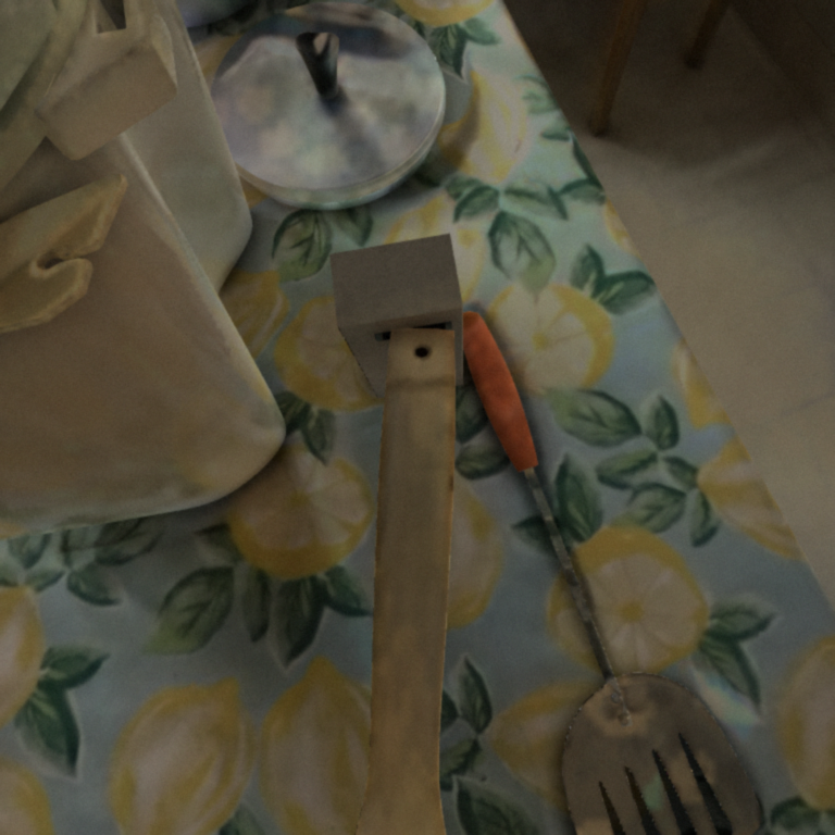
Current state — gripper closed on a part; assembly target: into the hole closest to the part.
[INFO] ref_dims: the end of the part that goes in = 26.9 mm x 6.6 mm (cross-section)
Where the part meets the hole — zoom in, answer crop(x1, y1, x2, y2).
crop(260, 290, 500, 530)
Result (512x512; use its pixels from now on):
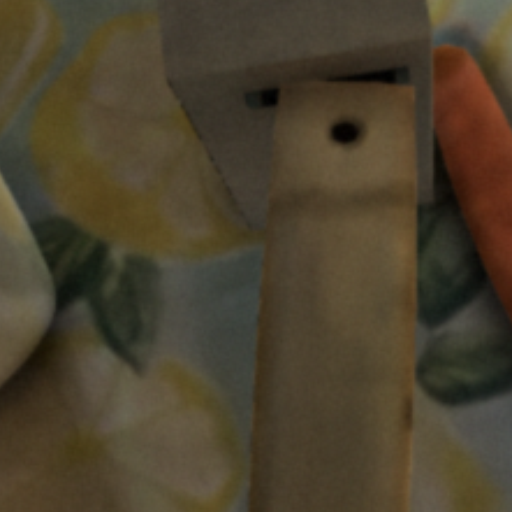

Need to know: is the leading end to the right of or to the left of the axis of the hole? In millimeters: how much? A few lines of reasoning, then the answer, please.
Leading end at [345, 89], hole at [327, 88]
Gap along the axis ≈ 2.8 mm
Pushed straight in, it lands at [343, 75]
Its miss has a component of 17.5 px to the right
Scale that way ≈ 5.05 px/mm
Offset = 17.5 / 5.05 = 3.5 mm
Answer: right, 3.5 mm

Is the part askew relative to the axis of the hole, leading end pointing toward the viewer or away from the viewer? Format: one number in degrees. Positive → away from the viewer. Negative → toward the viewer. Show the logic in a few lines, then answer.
If it were straight, the part would be seen about 66° from end-on
It's seen about 50° from end-on
Its back end leans 66 - 50 = 16° toward the viewer, so its leading end points away from the viewer
Answer: 16

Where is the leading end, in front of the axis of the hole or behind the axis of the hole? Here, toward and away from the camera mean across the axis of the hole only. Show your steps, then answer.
Leading end at [345, 89], hole at [327, 88]
Gap along the axis ≈ 2.8 mm
Pushed straight in, it lands at [343, 75]
Its miss has a component of 10.5 px toward the viewer
Scale that way ≈ 2.11 px/mm
Offset = 10.5 / 2.11 = 5.0 mm
Answer: in front

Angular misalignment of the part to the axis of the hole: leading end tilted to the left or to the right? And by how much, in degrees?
right, 8°

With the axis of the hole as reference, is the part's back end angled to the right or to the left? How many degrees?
left, 8°

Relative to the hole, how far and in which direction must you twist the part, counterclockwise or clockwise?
Twist it 5° counterclockwise.

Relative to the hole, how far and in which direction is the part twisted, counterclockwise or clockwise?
It's twisted 5° clockwise.

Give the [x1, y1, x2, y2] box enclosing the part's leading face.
[280, 77, 409, 99]

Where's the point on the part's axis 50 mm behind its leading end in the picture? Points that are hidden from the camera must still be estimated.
[337, 315]

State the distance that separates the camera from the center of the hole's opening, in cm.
22.8 cm

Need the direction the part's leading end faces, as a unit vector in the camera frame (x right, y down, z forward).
[0.03, -0.86, 0.51]

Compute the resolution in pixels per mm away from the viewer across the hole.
2.1

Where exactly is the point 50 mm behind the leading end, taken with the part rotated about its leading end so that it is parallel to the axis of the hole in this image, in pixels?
[383, 339]

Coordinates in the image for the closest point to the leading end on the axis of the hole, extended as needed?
[329, 101]
